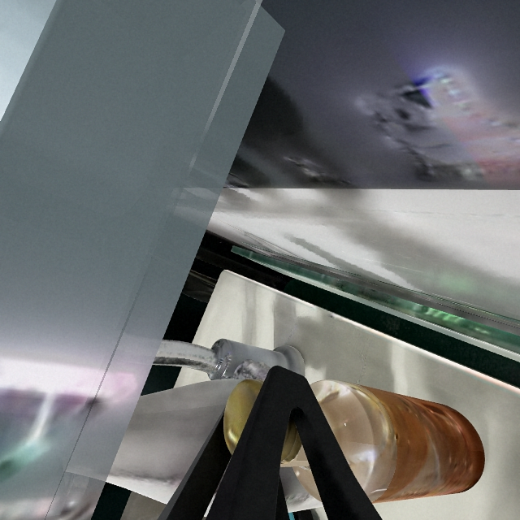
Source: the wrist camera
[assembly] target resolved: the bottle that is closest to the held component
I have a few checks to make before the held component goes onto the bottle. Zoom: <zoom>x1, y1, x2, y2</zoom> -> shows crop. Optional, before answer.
<zoom>230, 350, 360, 480</zoom>
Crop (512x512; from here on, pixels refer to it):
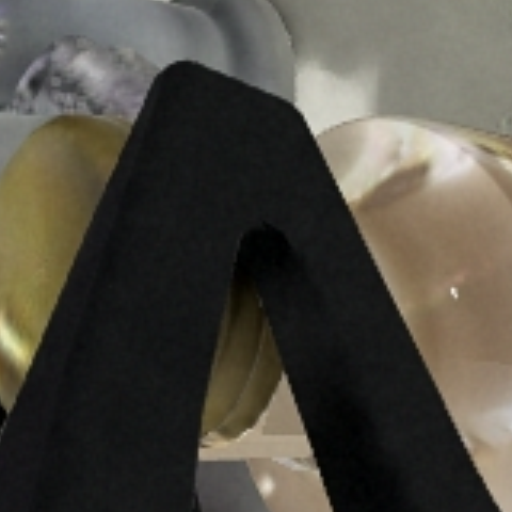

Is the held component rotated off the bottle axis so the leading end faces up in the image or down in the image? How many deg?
0.0°

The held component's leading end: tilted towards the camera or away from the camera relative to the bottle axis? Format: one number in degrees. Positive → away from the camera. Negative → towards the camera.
-4.6

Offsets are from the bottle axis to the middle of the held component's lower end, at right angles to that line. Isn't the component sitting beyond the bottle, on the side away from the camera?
No

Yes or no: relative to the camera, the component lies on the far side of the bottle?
No
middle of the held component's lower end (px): (203, 282)
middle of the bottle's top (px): (207, 332)
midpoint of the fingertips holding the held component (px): (143, 144)
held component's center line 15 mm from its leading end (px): (69, 271)
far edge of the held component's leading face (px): (120, 278)
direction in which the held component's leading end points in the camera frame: [0.81, 0.31, 0.50]
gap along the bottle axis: 5.5 mm
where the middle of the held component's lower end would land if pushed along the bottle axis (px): (245, 286)
